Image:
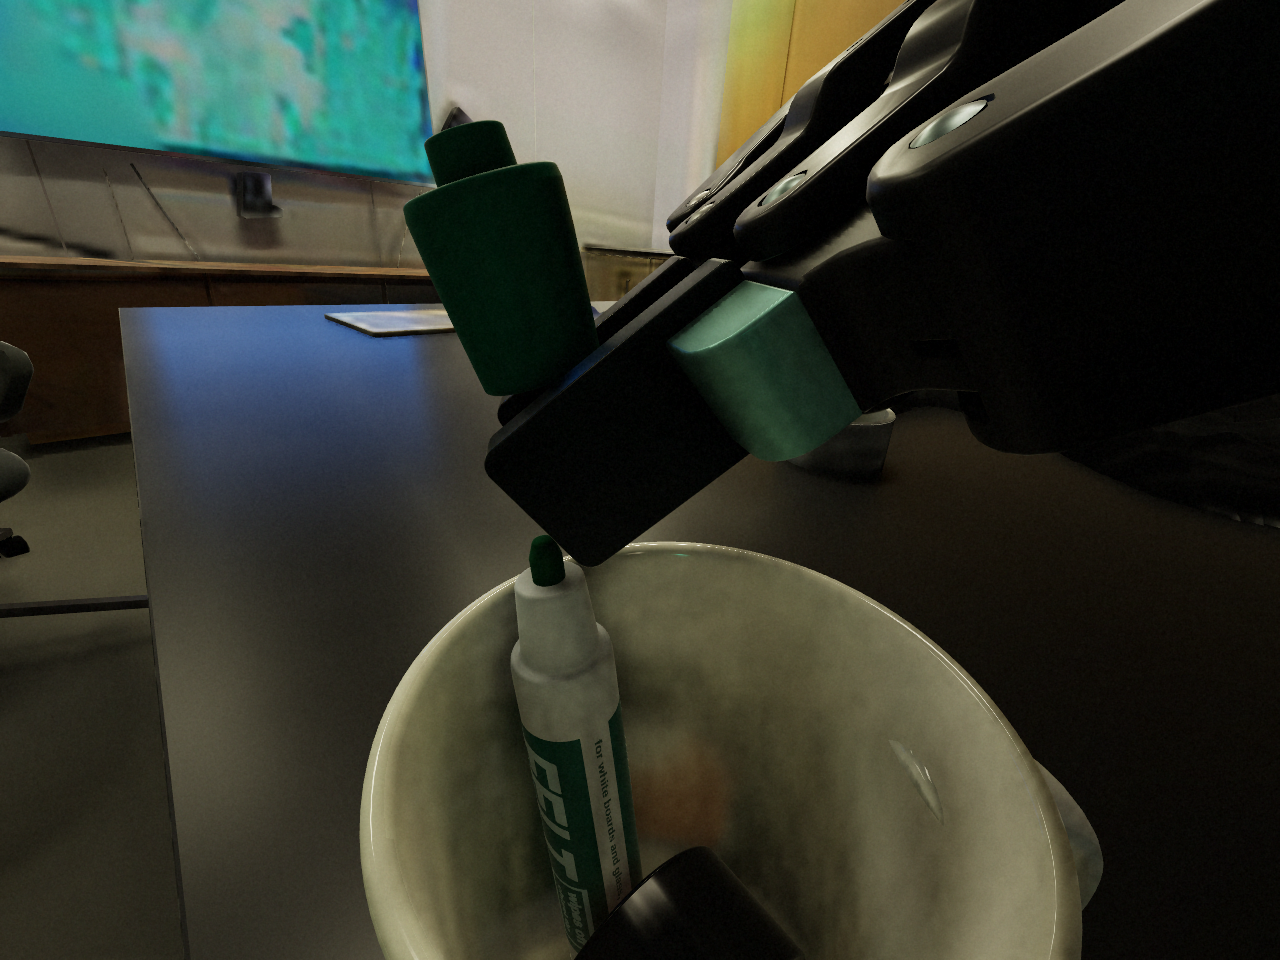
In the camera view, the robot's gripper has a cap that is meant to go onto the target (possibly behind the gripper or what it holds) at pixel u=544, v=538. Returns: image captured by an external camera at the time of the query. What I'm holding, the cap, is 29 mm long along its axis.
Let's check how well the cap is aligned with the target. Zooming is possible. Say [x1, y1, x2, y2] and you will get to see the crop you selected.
[320, 180, 880, 740]
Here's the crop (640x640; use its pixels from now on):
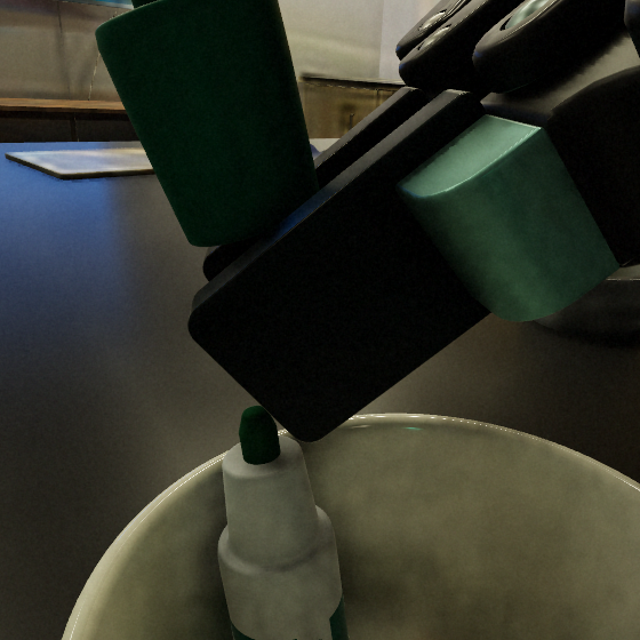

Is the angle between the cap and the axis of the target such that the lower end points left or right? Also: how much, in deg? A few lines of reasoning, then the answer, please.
Lower end at [256, 220]
20 mm back along its center line: [190, 41]
If it were straight, that would be at [255, 34]
The difference has a component of 65.2 px left
At about 9.7 px/mm, that's 65.2 / 9.7 = 6.7 mm
Its back end leans asin(6.7 / 20) = 20° that way, so its lower end points right
Answer: right, 20°

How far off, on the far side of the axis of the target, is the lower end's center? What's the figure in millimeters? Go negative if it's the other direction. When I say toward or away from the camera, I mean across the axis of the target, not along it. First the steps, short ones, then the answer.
Lower end at [256, 220], target at [256, 409]
Gap along the axis ≈ 25.2 mm
Pushed straight on, it lands at [258, 403]
Its miss has a component of 6.7 px away from the camera
Scale that way ≈ 3.71 px/mm
Offset = 6.7 / 3.71 = 1.8 mm
Answer: +1.8

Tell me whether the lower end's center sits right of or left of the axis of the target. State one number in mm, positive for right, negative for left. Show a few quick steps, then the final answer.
Lower end at [256, 220], target at [256, 409]
Gap along the axis ≈ 25.2 mm
Pushed straight on, it lands at [258, 403]
Its miss has a component of 1.9 px right
Scale that way ≈ 7.49 px/mm
Offset = 1.9 / 7.49 = 0.3 mm
Answer: +0.3
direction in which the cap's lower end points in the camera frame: [0.27, 0.86, 0.44]
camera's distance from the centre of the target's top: 8.2 cm
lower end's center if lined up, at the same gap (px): [254, 223]
